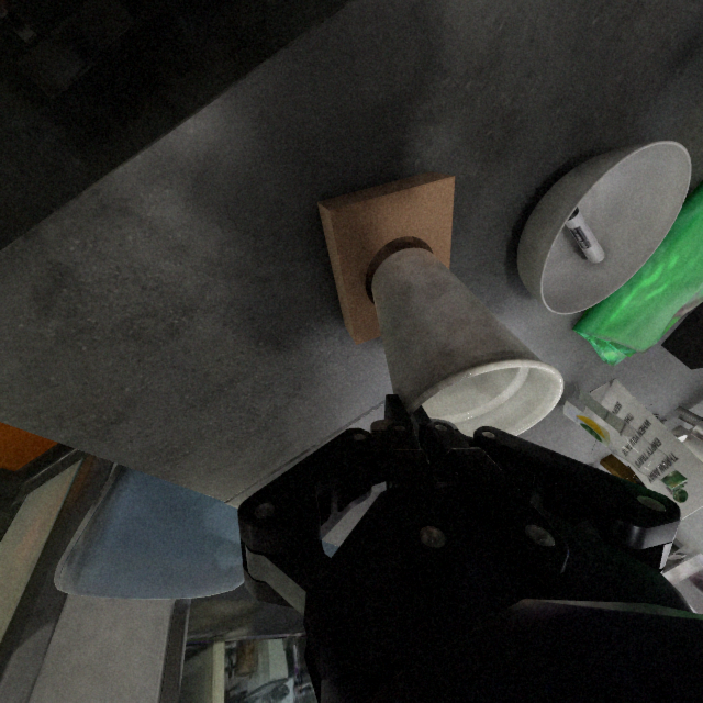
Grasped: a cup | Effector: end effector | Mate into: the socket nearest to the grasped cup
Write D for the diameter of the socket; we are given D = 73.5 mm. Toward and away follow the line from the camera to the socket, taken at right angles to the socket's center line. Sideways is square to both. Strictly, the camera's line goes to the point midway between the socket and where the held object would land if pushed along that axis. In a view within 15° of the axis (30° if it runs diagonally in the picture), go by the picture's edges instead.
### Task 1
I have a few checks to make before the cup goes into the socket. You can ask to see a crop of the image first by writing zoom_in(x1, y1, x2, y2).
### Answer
zoom_in(340, 160, 650, 470)
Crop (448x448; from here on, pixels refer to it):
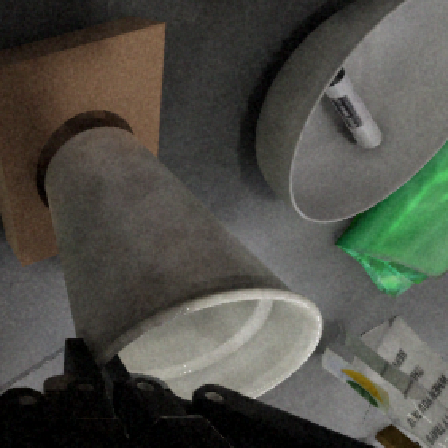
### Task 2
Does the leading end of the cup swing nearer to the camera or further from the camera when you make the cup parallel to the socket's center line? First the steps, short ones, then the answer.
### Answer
Leading end at (94, 174)
50 mm back along its center line: (119, 221)
If it were straight, that would be at (137, 209)
The difference has a component of 3.7 px nearer to the camera
At about 1.31 px/mm, that's 3.7 / 1.31 = 2.8 mm
Its tail end leans asin(2.8 / 50) = 3° that way, so its leading end points further from the camera
Answer: Nearer
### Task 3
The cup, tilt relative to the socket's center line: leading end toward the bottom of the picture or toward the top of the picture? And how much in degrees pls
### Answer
13° up
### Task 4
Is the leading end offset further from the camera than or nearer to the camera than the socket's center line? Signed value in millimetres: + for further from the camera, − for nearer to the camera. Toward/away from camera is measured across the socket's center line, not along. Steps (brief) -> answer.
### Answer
Leading end at (94, 174), socket at (87, 168)
Gap along the axis ≈ 10.7 mm
Pushed straight in, it lands at (86, 168)
Its miss has a component of 0.5 px nearer to the camera
Scale that way ≈ 1.22 px/mm
Offset = 0.5 / 1.22 = 0.4 mm
Answer: -0.4
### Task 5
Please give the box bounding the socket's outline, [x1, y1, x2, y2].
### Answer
[36, 109, 136, 218]
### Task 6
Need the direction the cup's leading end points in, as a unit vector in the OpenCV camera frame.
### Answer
[-0.14, -0.70, 0.70]
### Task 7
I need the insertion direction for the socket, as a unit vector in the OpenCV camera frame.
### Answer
[-0.33, -0.57, 0.75]
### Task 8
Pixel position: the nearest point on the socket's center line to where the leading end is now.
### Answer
(95, 174)
